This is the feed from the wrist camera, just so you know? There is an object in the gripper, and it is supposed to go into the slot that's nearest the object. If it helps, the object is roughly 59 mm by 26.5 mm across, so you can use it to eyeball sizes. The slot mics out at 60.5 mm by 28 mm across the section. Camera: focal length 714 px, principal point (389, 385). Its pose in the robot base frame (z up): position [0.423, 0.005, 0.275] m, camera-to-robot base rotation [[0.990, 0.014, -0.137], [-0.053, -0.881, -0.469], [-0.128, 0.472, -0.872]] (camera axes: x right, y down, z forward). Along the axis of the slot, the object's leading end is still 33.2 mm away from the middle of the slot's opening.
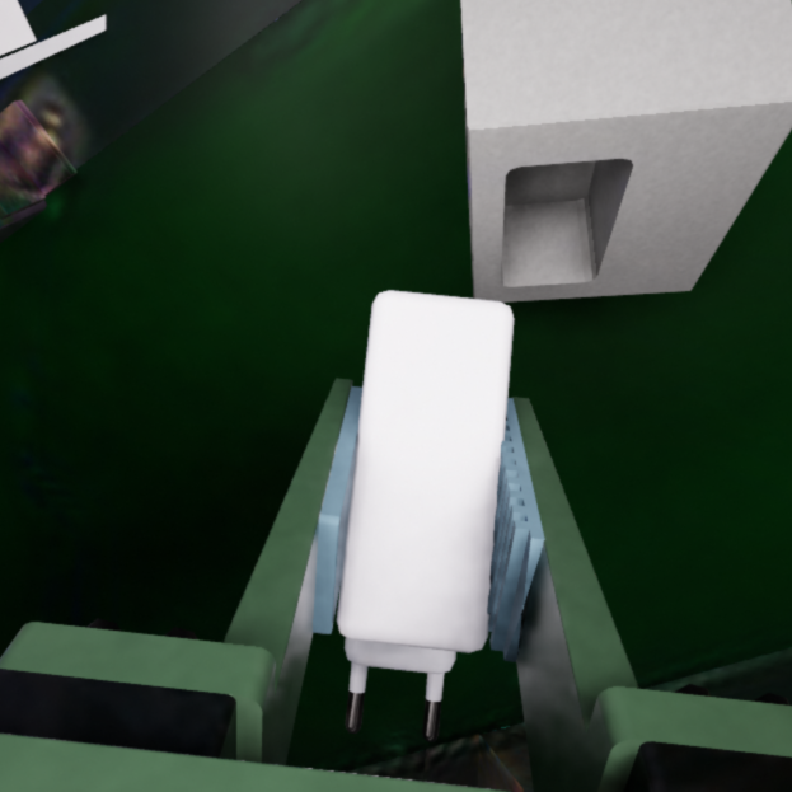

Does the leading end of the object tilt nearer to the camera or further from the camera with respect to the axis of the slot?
Nearer

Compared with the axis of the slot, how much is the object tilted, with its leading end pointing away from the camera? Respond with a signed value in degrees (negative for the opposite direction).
-8

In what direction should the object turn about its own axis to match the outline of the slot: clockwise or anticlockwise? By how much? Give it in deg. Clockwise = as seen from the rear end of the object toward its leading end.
8° anticlockwise

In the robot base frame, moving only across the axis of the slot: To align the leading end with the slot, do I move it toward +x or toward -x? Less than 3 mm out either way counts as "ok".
+x

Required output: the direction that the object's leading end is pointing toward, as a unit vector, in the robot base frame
[0.07, 0.79, -0.61]

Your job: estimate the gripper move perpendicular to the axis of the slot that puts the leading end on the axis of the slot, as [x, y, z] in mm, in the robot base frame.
[31.2, -13.4, -15.6]

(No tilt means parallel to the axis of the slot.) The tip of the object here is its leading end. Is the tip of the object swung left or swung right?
It's swung right.

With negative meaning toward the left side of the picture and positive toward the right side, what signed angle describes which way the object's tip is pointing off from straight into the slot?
+8°

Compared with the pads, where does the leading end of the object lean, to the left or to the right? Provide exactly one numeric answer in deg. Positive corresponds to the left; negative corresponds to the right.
0

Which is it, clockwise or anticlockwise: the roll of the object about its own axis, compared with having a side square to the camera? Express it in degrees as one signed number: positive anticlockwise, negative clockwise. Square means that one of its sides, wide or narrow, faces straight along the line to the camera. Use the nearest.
-2

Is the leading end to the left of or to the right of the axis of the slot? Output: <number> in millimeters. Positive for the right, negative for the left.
-30.2

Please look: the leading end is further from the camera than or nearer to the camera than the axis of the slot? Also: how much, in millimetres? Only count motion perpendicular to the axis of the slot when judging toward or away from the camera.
22.0 mm nearer

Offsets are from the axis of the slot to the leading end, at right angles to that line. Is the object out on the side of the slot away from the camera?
No

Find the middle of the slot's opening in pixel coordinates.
(557, 233)

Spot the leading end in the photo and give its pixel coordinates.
(435, 327)

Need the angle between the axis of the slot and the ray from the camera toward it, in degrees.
61

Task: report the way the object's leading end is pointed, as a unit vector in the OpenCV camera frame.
[0.11, -0.98, 0.15]

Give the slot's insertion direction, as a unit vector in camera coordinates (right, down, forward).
[-0.01, -0.95, 0.31]

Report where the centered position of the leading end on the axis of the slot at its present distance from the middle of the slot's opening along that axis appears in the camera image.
(568, 352)

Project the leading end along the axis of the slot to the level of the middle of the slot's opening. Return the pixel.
(431, 198)

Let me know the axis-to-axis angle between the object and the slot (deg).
12
